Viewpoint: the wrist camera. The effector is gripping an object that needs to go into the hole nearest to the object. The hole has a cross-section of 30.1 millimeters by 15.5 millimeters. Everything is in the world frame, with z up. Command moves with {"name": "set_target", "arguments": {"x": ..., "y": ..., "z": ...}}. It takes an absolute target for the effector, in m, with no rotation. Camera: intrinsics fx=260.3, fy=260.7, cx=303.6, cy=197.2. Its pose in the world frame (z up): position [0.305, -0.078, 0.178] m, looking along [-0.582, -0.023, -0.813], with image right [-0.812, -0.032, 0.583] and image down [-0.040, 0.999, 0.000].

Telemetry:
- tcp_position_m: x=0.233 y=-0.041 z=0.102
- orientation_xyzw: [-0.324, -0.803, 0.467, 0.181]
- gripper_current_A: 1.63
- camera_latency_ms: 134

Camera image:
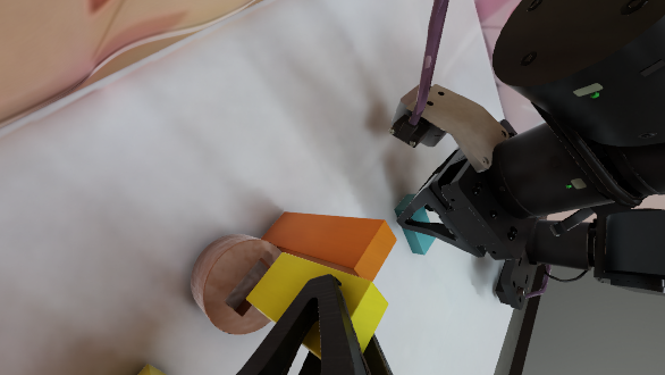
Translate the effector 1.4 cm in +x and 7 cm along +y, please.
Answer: {"name": "set_target", "arguments": {"x": 0.247, "y": 0.029, "z": 0.102}}

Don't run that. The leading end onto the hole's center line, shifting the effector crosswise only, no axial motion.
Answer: {"name": "set_target", "arguments": {"x": 0.236, "y": -0.034, "z": 0.102}}
